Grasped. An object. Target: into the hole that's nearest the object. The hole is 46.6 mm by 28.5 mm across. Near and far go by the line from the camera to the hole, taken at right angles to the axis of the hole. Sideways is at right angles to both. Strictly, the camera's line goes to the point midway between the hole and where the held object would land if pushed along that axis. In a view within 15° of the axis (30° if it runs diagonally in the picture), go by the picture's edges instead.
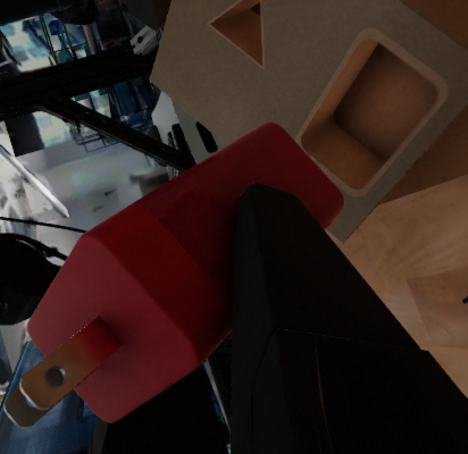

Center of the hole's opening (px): [361, 120]
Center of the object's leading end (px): [258, 209]
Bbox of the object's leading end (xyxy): [184, 112, 354, 286]
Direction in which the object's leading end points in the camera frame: [0.54, -0.45, 0.71]
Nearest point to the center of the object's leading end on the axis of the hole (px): [266, 203]
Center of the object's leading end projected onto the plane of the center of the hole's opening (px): [354, 127]
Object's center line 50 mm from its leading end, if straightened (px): [114, 333]
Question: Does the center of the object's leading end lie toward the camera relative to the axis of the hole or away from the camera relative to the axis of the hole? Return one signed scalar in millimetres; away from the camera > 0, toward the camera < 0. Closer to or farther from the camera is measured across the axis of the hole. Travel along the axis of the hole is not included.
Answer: 4
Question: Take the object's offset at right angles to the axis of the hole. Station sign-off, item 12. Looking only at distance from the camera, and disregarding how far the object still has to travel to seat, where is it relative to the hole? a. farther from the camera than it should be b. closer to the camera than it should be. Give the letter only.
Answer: a
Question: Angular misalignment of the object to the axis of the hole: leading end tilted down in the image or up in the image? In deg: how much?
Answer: Down, 1 deg
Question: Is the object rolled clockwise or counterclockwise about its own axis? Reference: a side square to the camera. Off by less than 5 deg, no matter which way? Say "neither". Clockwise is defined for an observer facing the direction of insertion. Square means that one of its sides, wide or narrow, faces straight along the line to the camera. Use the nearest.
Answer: neither
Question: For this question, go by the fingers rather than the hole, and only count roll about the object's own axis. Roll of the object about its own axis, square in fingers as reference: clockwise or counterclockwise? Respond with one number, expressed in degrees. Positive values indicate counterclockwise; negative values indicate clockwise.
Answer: 1
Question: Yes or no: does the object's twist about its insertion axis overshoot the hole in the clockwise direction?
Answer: Yes
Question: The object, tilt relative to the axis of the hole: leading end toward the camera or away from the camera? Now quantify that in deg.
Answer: Away, 4 deg
